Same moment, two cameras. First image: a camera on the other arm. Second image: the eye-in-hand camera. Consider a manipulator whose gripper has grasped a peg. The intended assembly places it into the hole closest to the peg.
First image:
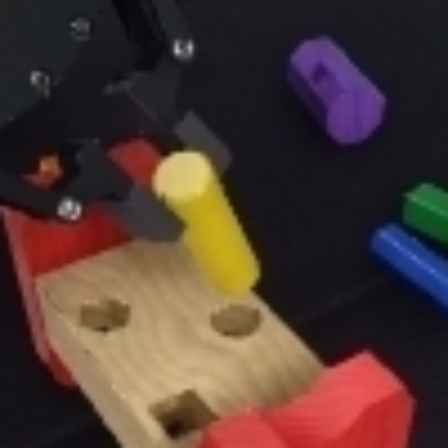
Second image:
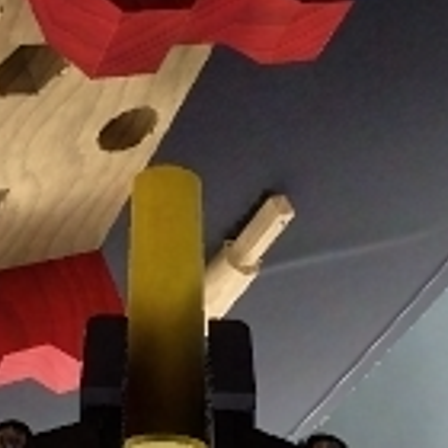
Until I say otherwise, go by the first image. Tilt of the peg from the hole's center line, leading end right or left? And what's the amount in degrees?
Right, 14 degrees

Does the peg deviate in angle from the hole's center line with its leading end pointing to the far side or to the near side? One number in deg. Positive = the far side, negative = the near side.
21

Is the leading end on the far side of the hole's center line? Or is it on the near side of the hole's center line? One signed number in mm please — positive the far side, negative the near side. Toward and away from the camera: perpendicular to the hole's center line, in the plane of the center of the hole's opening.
3

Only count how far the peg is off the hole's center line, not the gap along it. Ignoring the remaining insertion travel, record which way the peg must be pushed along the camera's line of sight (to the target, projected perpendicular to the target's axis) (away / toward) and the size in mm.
Toward, 3 mm
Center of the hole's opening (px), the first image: [236, 320]
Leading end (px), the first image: [234, 274]
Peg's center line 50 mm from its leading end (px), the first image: [185, 183]
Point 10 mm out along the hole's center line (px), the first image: [235, 296]
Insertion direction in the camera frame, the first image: [-0.01, 0.67, 0.75]
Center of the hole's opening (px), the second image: [128, 129]
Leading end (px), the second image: [166, 179]
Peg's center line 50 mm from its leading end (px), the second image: [165, 428]
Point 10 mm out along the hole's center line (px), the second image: [145, 164]
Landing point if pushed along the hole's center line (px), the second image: [138, 121]
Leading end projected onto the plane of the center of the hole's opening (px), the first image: [235, 313]

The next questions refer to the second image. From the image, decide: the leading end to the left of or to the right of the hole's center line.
Right

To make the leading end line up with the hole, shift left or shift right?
Left
